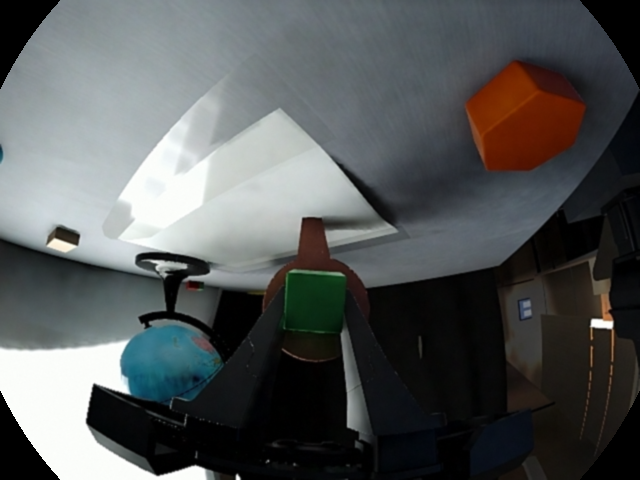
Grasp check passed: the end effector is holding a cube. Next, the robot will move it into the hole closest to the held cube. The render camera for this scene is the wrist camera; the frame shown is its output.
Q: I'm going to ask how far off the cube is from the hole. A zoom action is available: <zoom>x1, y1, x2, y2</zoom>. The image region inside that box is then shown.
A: <zoom>260, 220, 400, 360</zoom>
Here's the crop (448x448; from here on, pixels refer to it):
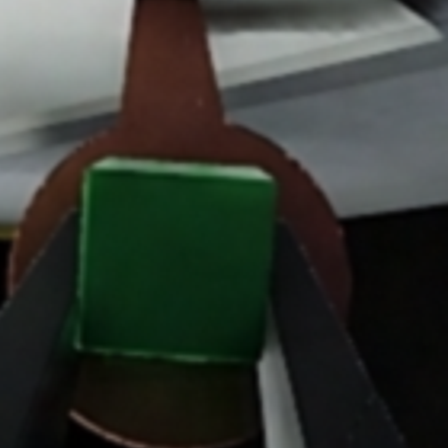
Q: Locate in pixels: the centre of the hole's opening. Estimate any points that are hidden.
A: (179, 282)
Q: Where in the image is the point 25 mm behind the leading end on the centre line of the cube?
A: (175, 266)
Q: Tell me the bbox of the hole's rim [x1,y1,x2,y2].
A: [96, 200, 264, 364]
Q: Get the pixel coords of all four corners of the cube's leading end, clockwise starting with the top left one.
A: (105, 157), (260, 168), (249, 318), (96, 307)
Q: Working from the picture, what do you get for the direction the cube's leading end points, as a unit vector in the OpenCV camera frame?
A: [0.00, 0.07, 1.00]
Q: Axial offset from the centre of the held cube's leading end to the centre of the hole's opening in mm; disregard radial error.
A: Can't tell exactly when looking along the axis: probably 0 to 11 mm. A side view would help.
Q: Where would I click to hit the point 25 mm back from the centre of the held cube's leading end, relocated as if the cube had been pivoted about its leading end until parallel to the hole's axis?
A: (177, 225)
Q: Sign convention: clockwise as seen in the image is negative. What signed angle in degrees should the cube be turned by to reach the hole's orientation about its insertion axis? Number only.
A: 6.8
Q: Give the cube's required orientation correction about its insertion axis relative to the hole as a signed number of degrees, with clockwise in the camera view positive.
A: -6.8°
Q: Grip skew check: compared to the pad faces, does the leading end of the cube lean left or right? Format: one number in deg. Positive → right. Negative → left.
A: 0.0
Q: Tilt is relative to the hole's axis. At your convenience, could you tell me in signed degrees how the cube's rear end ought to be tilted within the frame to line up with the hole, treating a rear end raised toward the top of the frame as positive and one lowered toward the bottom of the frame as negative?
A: +13.5°
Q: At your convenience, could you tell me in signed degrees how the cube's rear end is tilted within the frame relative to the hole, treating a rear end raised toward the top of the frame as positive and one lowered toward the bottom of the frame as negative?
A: -13.5°
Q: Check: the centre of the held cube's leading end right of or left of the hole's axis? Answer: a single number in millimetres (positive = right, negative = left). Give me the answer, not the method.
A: -0.3
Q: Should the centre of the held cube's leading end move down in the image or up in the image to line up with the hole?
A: down
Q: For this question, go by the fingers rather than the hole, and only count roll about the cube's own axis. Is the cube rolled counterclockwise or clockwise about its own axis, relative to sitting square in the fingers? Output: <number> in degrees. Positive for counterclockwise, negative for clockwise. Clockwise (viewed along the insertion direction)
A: -0.8
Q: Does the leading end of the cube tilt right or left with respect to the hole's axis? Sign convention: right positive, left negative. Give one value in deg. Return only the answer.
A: 0.6
